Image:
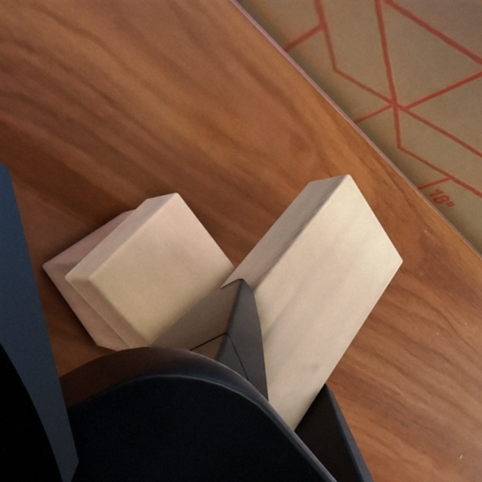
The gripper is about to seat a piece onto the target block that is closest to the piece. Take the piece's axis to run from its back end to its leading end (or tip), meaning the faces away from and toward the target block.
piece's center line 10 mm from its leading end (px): (266, 355)

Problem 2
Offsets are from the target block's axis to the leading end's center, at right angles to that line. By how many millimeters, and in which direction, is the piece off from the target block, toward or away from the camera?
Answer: 17 mm away from the camera

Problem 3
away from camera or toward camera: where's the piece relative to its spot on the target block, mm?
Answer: away from camera, 17 mm
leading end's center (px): (239, 349)
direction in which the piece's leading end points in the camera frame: [-0.59, 0.04, 0.81]
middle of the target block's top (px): (175, 281)
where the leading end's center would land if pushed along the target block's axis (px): (230, 347)

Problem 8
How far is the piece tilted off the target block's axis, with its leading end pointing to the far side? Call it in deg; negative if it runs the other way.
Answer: 0

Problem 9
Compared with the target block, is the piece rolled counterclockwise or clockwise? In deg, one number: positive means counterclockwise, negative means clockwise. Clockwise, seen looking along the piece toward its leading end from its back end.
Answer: 1
